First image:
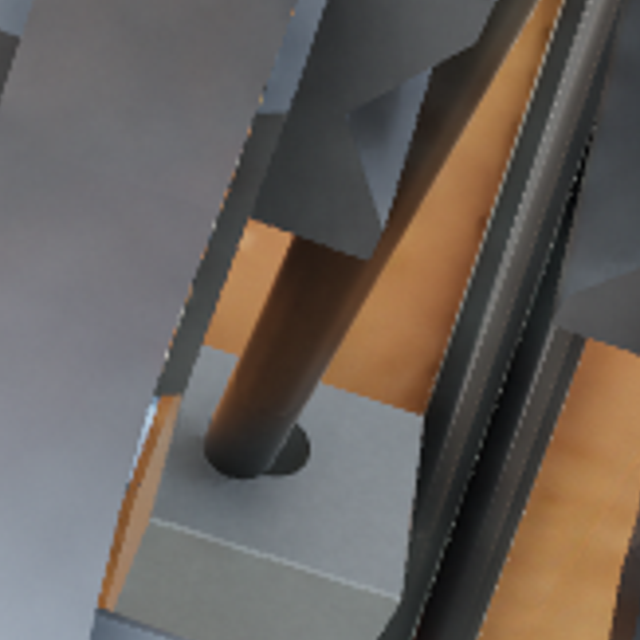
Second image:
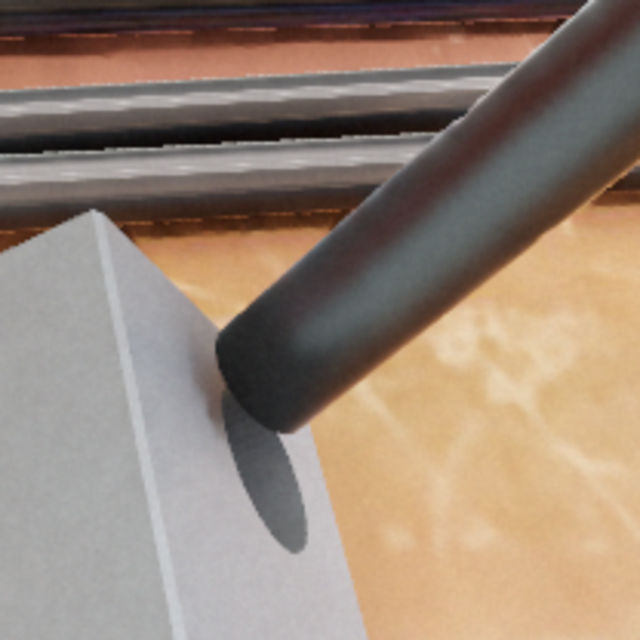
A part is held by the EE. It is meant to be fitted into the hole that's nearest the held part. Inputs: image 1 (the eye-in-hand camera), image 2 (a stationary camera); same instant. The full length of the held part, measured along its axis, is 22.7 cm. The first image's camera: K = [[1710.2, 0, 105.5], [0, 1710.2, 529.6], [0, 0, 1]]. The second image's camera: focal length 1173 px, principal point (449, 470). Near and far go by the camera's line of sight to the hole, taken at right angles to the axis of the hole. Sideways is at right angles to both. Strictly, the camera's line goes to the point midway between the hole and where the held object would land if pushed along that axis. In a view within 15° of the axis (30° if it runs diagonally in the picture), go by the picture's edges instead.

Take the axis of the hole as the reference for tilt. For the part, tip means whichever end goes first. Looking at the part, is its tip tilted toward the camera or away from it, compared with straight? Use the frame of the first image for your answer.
away

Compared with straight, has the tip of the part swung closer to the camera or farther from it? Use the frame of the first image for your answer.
farther

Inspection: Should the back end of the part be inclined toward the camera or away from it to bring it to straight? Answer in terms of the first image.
The back end should be inclined 21.9° away from the camera.

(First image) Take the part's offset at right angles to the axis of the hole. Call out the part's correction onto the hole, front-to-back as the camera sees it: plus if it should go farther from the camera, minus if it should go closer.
+8.5 mm

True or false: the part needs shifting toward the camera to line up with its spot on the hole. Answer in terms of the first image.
False

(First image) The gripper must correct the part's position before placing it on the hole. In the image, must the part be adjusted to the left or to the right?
To the right
